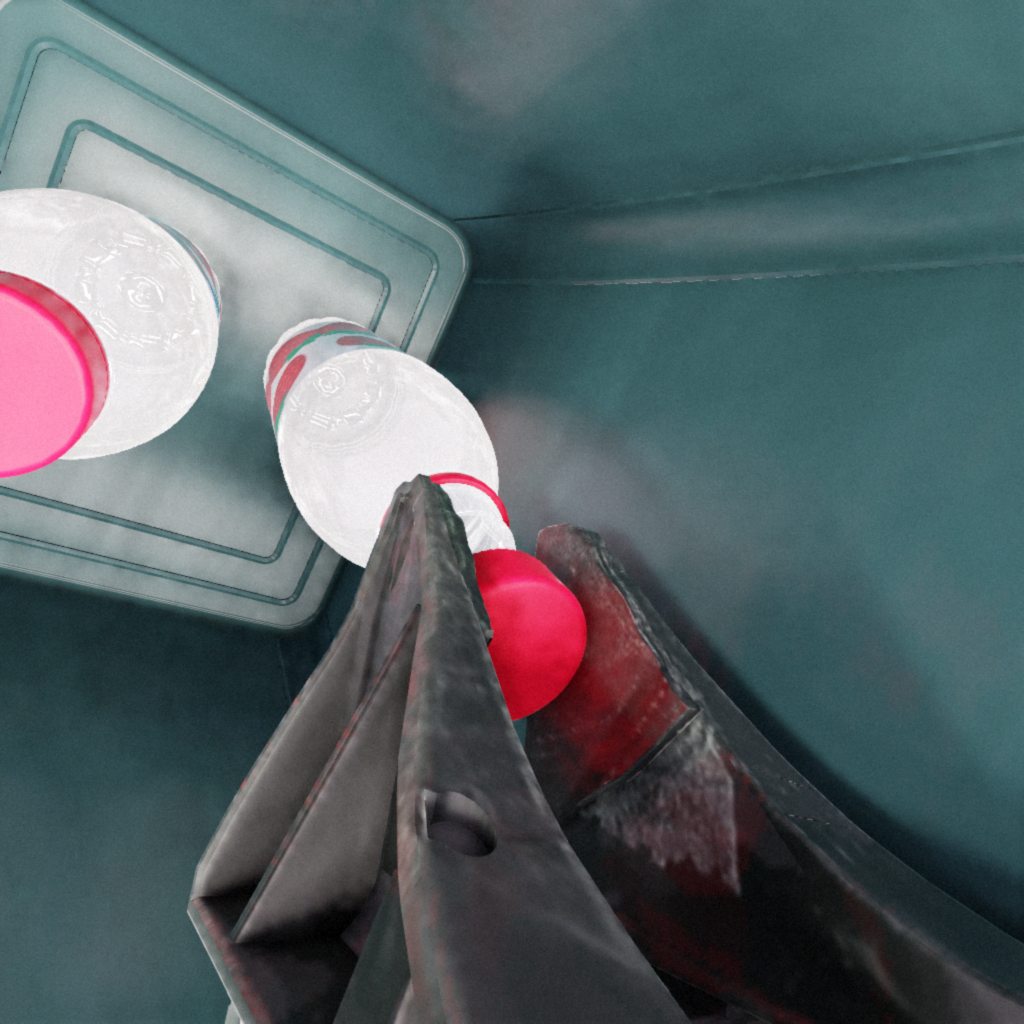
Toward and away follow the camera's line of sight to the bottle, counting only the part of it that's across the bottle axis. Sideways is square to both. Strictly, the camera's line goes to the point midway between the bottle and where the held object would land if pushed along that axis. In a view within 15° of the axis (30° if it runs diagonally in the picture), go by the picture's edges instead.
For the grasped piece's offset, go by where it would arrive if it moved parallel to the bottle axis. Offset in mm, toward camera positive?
-5 mm
